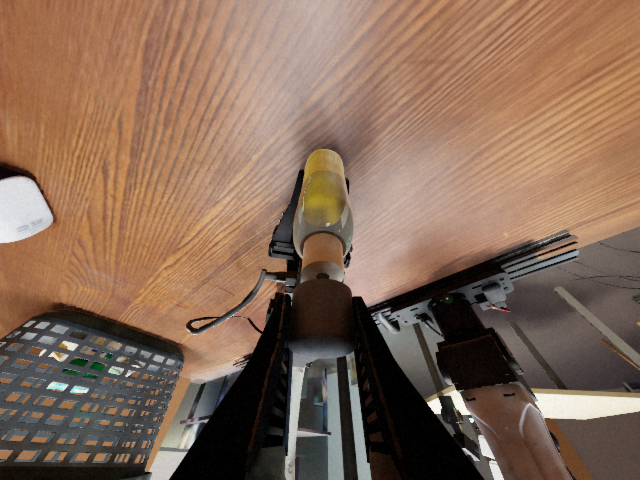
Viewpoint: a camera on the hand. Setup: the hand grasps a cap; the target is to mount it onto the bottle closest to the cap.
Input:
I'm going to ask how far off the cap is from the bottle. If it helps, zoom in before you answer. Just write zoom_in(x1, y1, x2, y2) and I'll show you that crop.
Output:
zoom_in(270, 240, 400, 370)
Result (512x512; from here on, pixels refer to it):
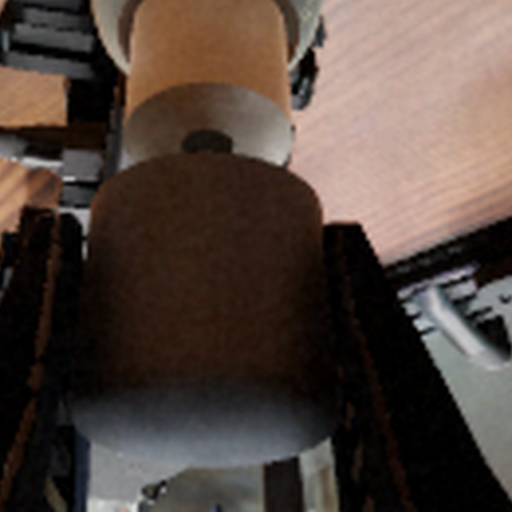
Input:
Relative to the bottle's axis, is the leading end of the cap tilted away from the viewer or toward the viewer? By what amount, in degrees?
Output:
3° toward
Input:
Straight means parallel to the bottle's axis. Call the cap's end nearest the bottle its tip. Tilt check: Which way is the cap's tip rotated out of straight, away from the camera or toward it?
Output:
The tip is rotated 3° toward the camera.
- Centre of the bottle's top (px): (207, 145)
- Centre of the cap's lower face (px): (206, 219)
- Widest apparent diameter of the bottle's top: 170 px
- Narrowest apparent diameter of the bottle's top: 108 px
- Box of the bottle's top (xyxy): [123, 87, 293, 196]
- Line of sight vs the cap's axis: 60°
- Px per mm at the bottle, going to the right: 6.5
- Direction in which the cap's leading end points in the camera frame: [0.01, -0.69, 0.73]
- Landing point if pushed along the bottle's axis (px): (206, 143)
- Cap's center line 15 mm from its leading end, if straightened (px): (205, 325)
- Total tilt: 3°
